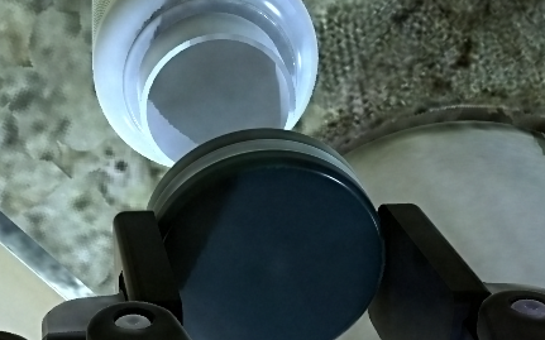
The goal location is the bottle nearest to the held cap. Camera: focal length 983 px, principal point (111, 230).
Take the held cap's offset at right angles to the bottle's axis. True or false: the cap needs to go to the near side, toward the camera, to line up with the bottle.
True
